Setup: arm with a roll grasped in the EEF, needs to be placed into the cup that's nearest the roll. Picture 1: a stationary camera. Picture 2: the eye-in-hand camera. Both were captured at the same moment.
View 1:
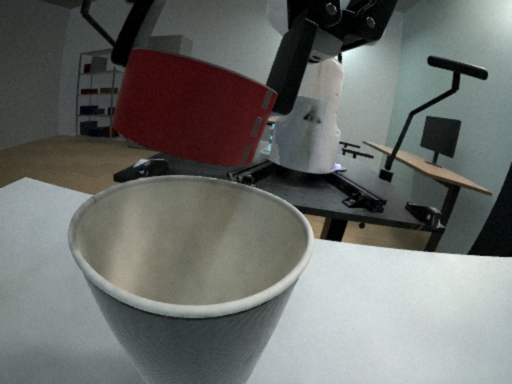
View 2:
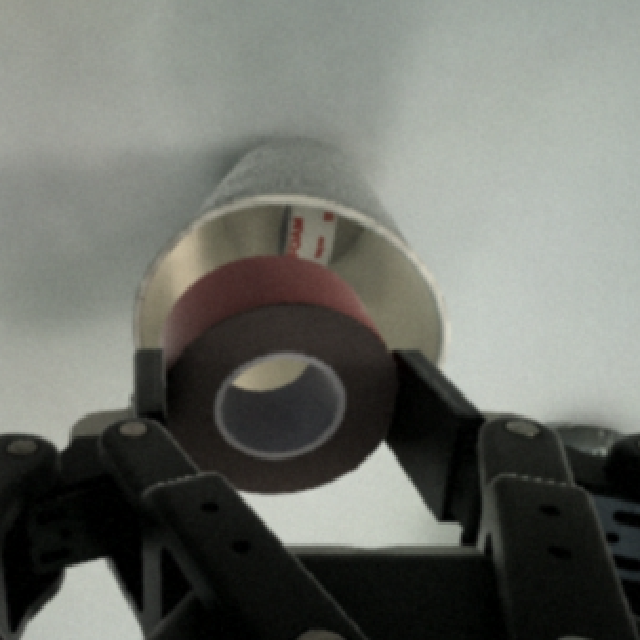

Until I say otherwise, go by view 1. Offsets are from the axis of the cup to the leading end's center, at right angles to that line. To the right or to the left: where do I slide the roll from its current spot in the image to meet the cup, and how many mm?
To the right, 4.2 mm
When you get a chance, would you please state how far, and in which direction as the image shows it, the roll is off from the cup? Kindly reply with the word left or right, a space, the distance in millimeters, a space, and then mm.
left 4.2 mm
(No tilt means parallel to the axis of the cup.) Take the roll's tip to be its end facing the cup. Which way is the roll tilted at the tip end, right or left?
Left
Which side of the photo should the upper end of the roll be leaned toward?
The left.
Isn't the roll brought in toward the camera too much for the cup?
No
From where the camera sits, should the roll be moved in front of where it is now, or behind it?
in front
